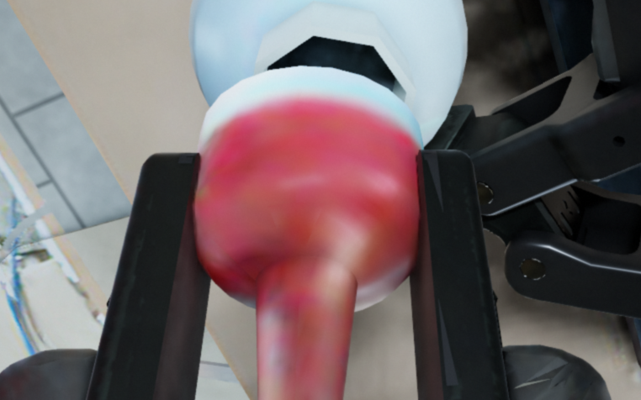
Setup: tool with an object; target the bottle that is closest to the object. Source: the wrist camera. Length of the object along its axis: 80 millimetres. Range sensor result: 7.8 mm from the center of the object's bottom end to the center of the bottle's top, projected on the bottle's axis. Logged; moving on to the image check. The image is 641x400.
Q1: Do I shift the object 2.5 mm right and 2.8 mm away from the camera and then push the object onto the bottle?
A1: No. That move goes the wrong way. Tilt the object's back end 22° toward the camera, pivoting on its leading end. Move the object 2.5 mm right and 2.8 mm toward the camera. Then push it straight on.
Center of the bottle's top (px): (330,109)
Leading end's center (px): (313,147)
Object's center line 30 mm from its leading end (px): (304,336)
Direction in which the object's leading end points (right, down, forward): [-0.03, -0.71, 0.70]
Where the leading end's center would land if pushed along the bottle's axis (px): (313,126)
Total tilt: 23°
